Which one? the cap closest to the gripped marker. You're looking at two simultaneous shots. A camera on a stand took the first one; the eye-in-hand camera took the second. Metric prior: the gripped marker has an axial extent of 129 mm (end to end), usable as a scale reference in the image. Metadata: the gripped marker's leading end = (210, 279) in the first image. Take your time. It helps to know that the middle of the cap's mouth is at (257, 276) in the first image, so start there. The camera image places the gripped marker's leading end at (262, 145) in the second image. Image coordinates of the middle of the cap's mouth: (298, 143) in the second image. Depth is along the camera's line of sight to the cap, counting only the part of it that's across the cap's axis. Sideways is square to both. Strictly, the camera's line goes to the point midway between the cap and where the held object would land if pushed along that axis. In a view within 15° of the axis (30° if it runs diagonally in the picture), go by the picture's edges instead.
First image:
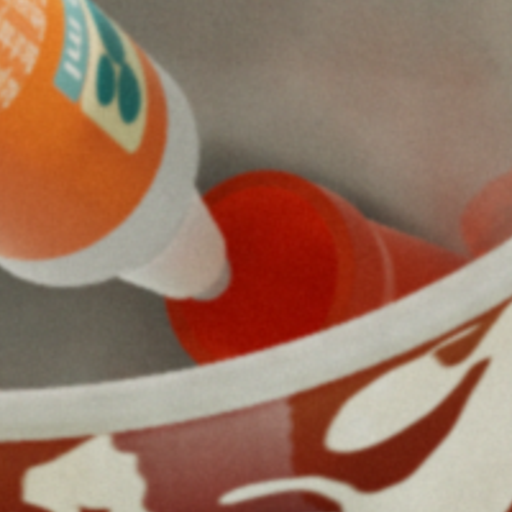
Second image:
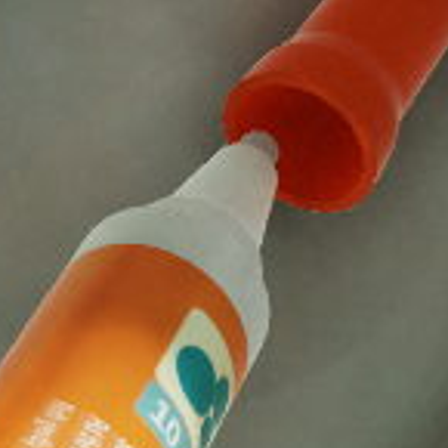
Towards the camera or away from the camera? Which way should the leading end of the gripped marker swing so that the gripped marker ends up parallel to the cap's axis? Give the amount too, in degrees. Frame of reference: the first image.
towards, 6°
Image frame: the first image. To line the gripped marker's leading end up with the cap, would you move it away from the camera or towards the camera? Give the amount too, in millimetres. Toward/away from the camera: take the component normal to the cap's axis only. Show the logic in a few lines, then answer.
The first image: leading end at (210, 279), cap at (257, 276)
The second image: leading end at (262, 145), cap at (298, 143)
Let g be the gap along the axis, d the offset away from the first image's camera, and s the offset downward in the first image
s ≈ 1.0 mm
In the first image it looks 3.1 mm out along the axis: 0.5 g + 0.86 d = 3.1
In the second image it looks 2.0 mm out along the axis: 0.72 g + 0.15 d + 0.68 s = 2.0
Solving: g = 1.2 mm, d = 2.9 mm
Answer: towards, 2.9 mm
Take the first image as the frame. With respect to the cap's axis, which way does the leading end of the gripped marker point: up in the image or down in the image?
down
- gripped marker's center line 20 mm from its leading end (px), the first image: (106, 189)
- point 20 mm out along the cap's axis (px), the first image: (110, 235)
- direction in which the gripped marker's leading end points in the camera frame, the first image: [0.42, 0.30, 0.86]
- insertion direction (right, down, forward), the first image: [0.57, 0.14, 0.81]
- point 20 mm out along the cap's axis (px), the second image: (195, 284)
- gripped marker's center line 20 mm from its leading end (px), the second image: (190, 263)
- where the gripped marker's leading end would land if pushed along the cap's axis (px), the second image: (268, 136)
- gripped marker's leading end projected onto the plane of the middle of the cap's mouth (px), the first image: (219, 281)
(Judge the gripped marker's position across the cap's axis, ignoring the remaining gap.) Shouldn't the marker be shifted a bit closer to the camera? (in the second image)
Yes
